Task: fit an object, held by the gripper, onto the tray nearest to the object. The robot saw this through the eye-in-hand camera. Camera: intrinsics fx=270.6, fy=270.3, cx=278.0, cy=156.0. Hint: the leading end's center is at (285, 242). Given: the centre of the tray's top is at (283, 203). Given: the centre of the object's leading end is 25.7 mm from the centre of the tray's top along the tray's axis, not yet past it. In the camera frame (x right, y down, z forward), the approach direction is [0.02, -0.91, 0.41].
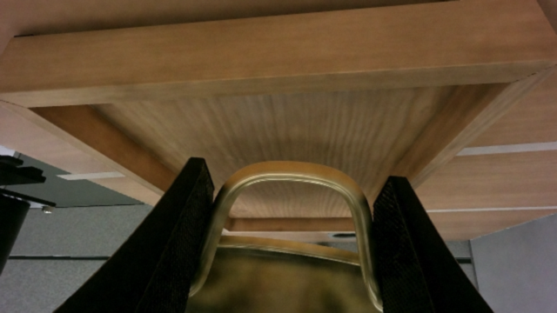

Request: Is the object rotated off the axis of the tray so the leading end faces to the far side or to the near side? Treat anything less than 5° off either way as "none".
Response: Far side

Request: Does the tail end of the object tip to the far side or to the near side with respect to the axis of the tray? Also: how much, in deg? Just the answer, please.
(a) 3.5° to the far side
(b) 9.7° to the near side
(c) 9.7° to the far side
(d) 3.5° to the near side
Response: b

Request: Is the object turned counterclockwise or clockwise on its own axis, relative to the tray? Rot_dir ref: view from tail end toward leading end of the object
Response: Clockwise

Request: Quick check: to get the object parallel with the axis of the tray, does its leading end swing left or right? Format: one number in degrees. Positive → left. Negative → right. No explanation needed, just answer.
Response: 5.1

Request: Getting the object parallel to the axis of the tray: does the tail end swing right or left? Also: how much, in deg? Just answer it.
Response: 5.1° right

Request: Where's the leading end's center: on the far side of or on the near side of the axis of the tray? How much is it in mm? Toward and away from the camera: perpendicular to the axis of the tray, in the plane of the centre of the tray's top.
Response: Can't tell exactly from this view: somewhere between 5 mm to the near side and 7 mm to the far side. I'd look again from closer, or from another side.
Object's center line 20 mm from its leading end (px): (282, 274)
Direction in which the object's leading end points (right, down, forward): [0.11, -0.82, 0.56]
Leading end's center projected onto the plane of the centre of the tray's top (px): (285, 204)
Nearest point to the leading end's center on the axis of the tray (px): (283, 241)
